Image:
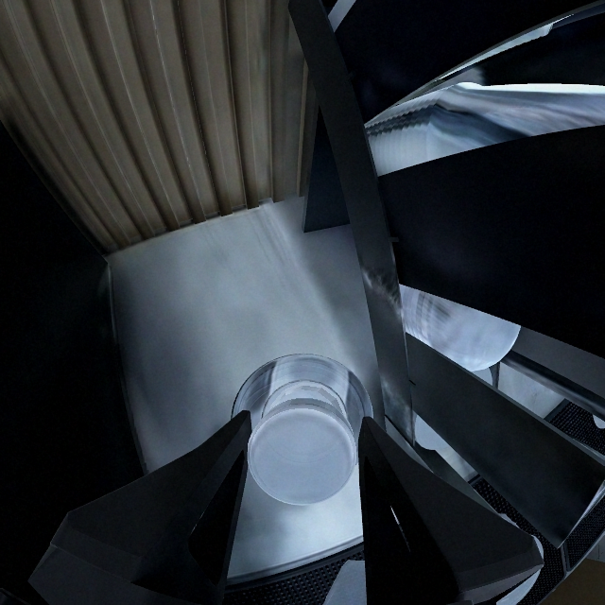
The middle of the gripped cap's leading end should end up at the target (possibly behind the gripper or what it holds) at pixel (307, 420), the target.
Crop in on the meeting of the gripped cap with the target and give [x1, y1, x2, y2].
[210, 360, 410, 560]
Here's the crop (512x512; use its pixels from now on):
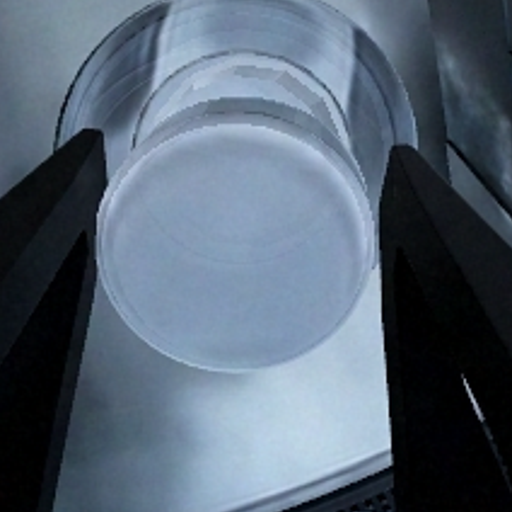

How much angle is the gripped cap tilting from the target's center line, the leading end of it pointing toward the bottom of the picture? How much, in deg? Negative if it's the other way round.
-7

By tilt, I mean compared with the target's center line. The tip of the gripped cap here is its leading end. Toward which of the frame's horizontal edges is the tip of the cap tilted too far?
Toward the top edge
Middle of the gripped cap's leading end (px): [240, 222]

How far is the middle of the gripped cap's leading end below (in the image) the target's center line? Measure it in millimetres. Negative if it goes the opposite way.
11.2
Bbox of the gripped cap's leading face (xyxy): [110, 96, 370, 341]
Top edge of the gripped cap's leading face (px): [240, 94]
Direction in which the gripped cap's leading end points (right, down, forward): [0.00, 0.27, 0.96]
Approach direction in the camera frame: [-0.06, 0.39, 0.92]
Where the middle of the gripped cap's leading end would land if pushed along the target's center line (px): [236, 217]

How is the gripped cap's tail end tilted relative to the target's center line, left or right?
Left

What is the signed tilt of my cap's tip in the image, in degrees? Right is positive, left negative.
3°

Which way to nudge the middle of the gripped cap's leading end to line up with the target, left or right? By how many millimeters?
Right, 2.4 mm

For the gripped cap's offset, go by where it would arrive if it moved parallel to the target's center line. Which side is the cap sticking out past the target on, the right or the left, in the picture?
left
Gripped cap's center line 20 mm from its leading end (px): [241, 250]
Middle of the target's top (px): [250, 155]
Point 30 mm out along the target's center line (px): [267, 154]
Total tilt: 8°
